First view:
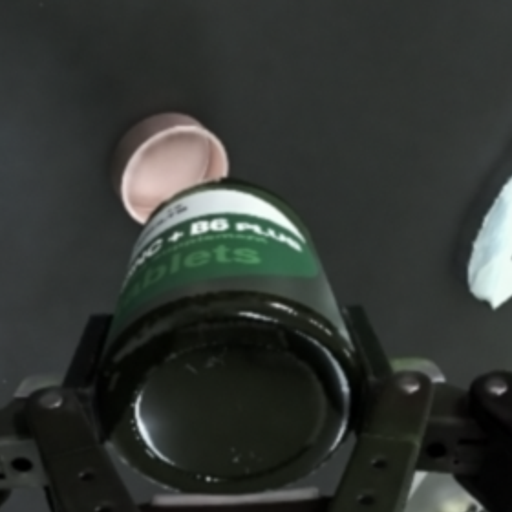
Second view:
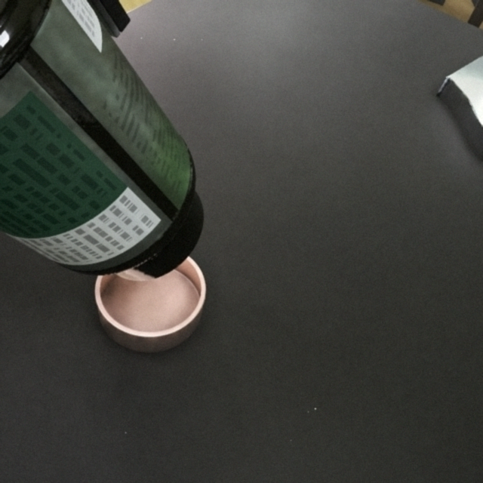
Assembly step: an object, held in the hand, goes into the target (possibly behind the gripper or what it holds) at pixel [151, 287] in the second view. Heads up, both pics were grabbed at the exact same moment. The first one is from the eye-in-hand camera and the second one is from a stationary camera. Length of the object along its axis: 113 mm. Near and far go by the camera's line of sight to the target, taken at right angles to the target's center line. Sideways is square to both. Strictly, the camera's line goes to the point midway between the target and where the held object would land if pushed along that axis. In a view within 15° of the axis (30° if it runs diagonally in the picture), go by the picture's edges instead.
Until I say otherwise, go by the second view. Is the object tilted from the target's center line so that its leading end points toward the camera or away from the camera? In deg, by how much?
11° away

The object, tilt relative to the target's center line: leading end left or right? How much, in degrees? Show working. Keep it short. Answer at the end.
Leading end at (150, 226)
50 mm back along its center line: (80, 162)
If it were straight, that would be at (150, 133)
The difference has a component of 69.7 px left
At about 3.1 px/mm, that's 69.7 / 3.1 = 22.5 mm
Its back end leans asin(22.5 / 50) = 27° that way, so its leading end points right
Answer: 27° right

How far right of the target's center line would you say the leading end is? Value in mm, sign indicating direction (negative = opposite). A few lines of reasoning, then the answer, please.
Leading end at (150, 226), target at (151, 287)
Gap along the axis ≈ 47.3 mm
Pushed straight in, it lands at (150, 287)
Its miss has a component of 1.0 px left
Scale that way ≈ 2.08 px/mm
Offset = 1.0 / 2.08 = 0.5 mm
Answer: -0.5
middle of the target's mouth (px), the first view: (176, 179)
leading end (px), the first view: (222, 233)
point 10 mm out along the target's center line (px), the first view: (185, 189)
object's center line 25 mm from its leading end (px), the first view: (223, 259)
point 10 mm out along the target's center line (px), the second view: (151, 275)
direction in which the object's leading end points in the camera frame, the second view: [0.30, 0.40, 0.87]
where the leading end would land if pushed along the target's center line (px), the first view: (175, 179)

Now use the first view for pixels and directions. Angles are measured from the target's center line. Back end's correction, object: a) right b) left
a
